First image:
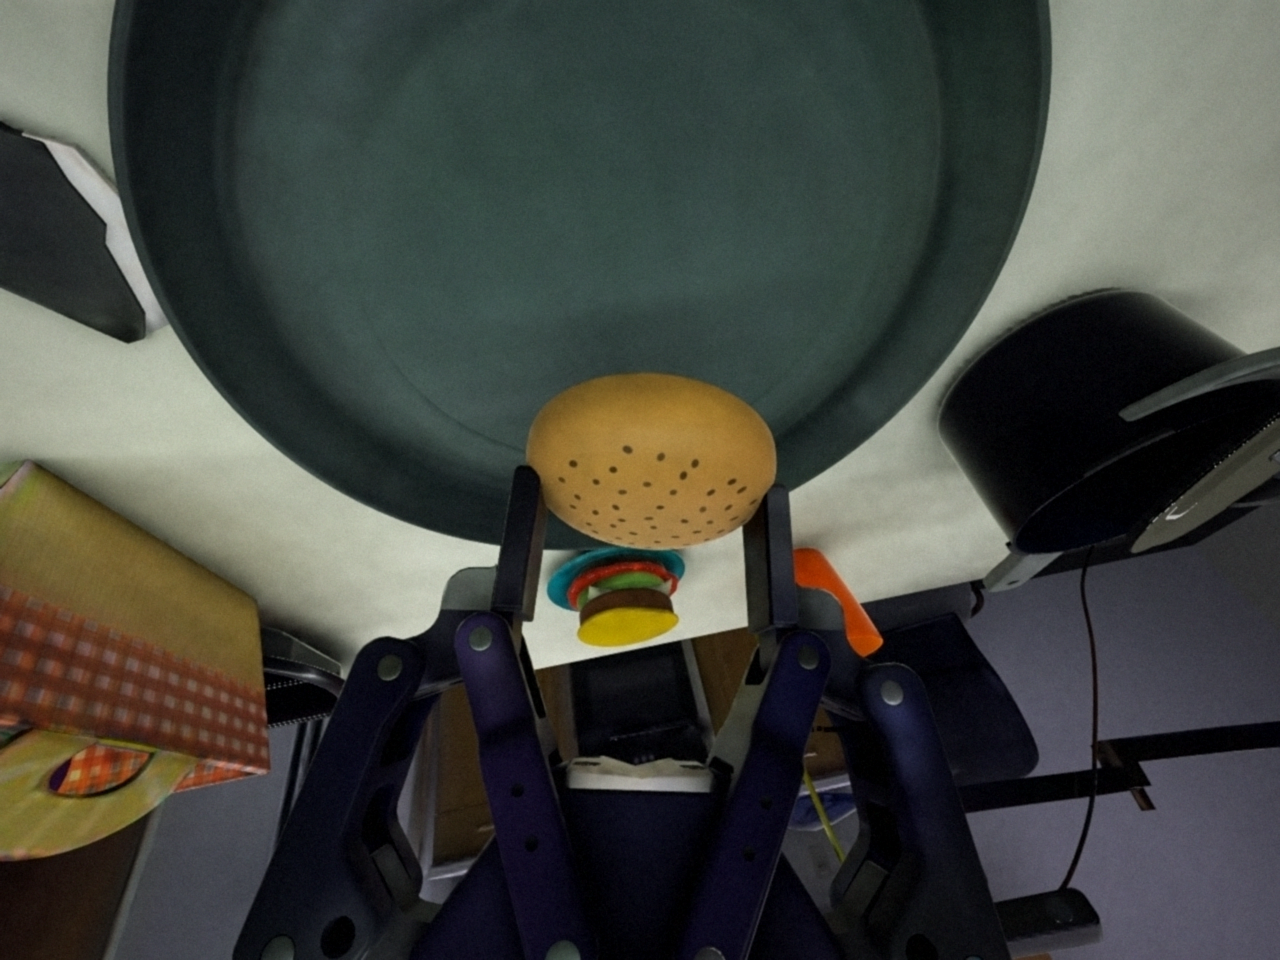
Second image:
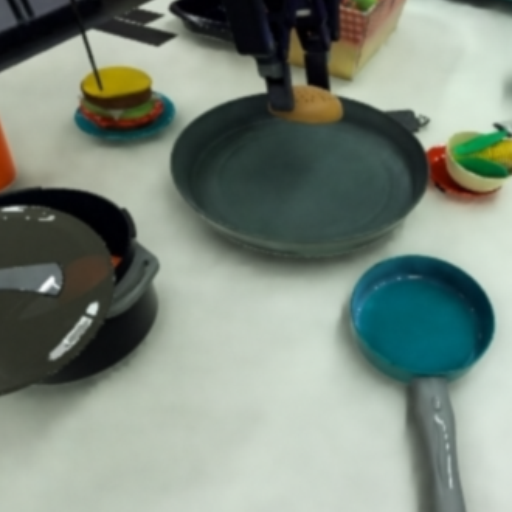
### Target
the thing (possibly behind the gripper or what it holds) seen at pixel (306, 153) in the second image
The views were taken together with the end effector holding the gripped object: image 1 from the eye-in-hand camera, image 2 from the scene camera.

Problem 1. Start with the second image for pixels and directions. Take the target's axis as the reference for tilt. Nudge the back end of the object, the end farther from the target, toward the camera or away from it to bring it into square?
Toward the camera
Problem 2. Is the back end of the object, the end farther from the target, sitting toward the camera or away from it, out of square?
Away from it
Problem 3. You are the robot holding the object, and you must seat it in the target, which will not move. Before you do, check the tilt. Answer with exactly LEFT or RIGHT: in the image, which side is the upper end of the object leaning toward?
RIGHT
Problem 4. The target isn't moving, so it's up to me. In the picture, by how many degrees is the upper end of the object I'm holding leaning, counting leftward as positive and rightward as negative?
-4°
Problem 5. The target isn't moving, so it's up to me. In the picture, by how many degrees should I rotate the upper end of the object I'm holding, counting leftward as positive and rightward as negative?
4°
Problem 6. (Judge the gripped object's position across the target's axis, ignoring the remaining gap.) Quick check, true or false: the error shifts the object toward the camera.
False
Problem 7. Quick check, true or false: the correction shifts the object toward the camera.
True
